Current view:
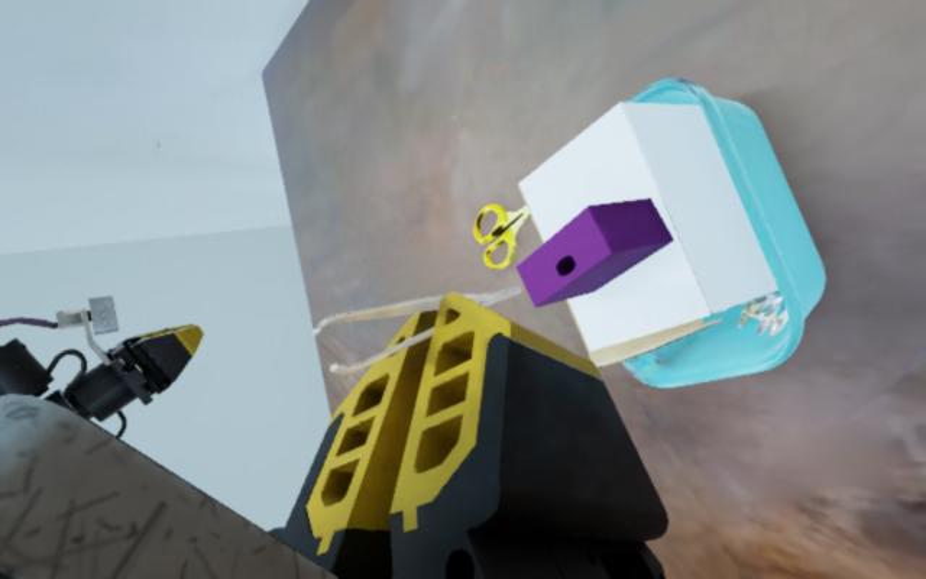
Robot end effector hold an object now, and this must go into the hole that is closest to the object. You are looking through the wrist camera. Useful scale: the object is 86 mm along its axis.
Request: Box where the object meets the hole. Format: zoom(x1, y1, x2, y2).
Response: zoom(420, 180, 590, 350)
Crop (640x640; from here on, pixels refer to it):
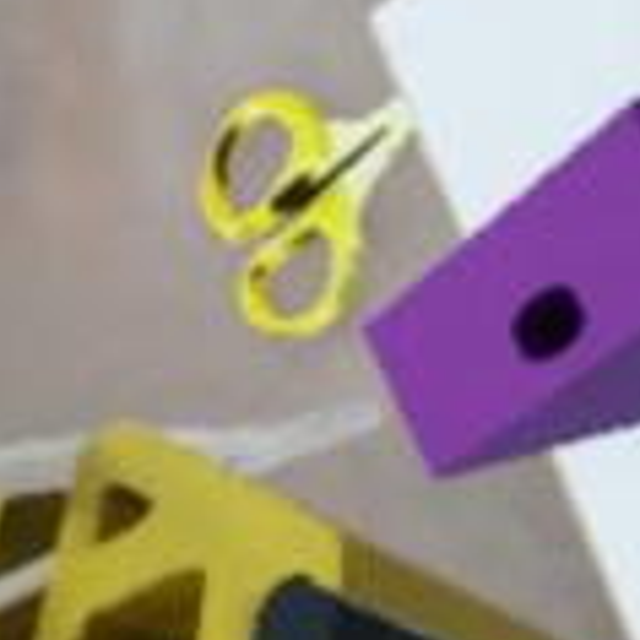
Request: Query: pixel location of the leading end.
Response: [366, 416]
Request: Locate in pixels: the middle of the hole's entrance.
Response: [548, 324]
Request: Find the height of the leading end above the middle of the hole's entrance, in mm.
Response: 26.2 mm
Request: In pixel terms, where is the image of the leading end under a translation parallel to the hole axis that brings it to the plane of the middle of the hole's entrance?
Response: [562, 370]
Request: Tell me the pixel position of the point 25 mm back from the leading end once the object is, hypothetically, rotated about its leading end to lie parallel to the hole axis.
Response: [146, 469]
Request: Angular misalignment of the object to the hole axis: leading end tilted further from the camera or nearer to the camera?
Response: Further
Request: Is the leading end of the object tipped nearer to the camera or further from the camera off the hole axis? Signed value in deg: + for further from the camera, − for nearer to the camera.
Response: 20.1
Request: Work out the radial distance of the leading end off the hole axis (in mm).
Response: 4.8 mm
